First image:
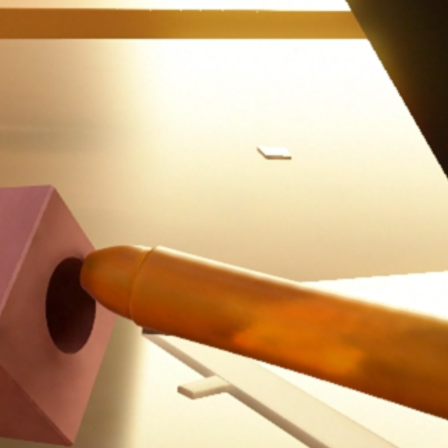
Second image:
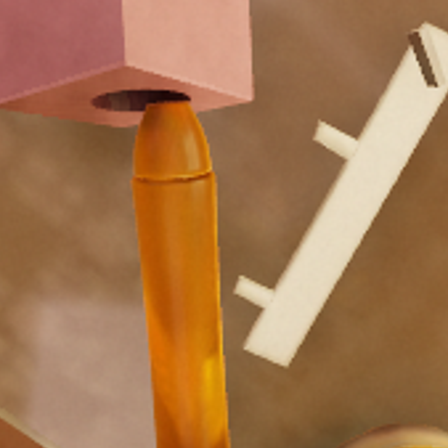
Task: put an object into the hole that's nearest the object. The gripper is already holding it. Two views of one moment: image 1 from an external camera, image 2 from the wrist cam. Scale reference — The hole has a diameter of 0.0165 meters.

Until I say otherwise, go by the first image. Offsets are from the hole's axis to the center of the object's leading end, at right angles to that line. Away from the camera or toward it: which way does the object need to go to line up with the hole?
toward
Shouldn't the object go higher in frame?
No
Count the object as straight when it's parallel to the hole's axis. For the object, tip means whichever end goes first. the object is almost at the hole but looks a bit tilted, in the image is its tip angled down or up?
its tip is angled up.
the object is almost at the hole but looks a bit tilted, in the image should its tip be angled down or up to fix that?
its tip should be angled down.
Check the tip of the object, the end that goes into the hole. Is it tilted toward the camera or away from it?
Toward the camera
